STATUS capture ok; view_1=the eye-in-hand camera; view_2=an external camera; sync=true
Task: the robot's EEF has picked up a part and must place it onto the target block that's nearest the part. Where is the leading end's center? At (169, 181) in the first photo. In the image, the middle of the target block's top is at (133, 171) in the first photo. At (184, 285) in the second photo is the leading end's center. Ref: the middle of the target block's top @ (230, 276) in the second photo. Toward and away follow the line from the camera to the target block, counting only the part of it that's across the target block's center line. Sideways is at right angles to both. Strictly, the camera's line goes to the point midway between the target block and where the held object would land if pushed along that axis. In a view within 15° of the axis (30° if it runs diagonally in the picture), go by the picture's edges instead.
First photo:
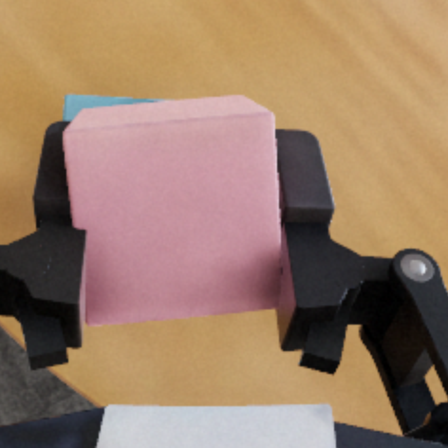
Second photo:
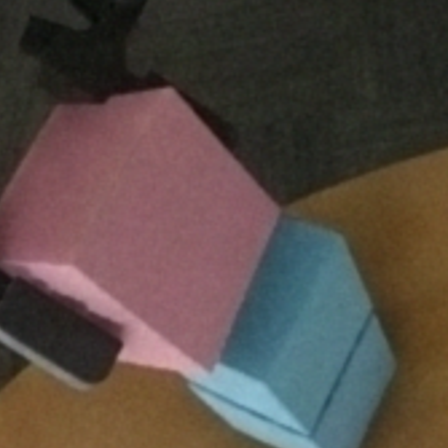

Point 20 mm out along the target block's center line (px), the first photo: (132, 152)
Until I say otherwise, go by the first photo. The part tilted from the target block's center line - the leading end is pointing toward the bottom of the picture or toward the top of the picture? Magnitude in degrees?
Up, 20 degrees
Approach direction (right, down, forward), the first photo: [-0.04, 0.16, 0.99]
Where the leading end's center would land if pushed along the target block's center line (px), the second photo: (199, 304)
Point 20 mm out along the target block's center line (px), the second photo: (190, 217)
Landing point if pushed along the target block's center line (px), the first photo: (167, 186)
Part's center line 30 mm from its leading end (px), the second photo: (61, 174)
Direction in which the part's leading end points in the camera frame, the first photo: [-0.04, -0.19, 0.98]
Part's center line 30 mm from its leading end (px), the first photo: (177, 224)
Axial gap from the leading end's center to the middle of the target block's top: 7 mm
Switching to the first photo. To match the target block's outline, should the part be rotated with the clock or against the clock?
with
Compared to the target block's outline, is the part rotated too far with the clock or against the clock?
against
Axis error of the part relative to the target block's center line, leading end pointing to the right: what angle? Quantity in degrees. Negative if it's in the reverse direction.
0
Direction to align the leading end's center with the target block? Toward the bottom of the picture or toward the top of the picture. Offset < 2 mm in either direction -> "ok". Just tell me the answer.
Up
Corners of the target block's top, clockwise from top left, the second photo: (206, 180), (344, 233), (262, 386), (122, 317)
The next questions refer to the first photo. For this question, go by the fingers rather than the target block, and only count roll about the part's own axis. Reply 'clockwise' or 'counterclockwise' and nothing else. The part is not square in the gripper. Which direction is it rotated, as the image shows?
counterclockwise
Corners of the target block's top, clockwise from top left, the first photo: (63, 92), (213, 101), (206, 252), (51, 243)
